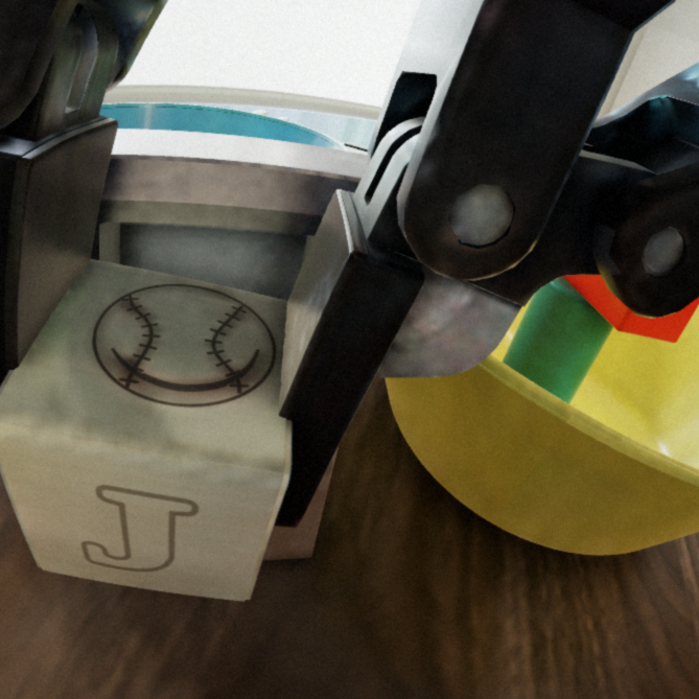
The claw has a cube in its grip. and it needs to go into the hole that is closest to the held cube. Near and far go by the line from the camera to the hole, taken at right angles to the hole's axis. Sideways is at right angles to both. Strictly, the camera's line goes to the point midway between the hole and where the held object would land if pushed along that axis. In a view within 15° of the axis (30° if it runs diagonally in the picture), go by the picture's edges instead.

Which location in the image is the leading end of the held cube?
(177, 360)

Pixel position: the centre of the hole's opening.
(204, 326)

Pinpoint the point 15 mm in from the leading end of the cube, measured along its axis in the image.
(156, 435)

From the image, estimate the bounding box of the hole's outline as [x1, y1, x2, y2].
[99, 222, 326, 408]

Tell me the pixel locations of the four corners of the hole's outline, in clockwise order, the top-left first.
(99, 222), (326, 236), (291, 408), (111, 406)

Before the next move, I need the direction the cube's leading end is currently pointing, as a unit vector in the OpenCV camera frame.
[-0.18, -0.72, 0.66]

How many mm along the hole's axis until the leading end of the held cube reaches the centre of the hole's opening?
5.1 mm

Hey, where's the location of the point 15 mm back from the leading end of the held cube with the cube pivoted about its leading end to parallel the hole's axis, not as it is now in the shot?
(170, 430)

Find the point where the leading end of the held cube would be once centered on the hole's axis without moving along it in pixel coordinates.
(202, 344)

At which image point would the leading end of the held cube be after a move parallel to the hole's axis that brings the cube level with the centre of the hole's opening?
(180, 341)

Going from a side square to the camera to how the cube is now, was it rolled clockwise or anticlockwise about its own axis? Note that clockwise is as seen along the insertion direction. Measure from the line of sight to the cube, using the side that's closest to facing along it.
Anticlockwise

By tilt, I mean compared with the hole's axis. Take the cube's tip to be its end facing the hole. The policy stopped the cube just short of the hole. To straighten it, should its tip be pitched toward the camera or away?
Its tip should be pitched away from the camera.

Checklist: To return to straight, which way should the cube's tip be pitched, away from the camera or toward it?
The tip should be pitched 4° away from the camera.

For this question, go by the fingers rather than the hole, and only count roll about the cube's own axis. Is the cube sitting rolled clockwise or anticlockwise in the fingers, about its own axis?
Anticlockwise

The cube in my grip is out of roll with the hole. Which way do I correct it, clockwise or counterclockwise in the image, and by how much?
Counterclockwise, by 6°.

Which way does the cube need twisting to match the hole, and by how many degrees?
Counterclockwise, 6°

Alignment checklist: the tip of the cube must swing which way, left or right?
left

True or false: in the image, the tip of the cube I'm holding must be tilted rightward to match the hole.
False

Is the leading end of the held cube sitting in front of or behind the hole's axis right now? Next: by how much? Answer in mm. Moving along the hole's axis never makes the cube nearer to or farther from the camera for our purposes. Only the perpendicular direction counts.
3.2 mm behind

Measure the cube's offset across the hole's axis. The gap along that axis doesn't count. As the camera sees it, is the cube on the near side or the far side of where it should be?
the far side

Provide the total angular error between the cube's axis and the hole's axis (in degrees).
8
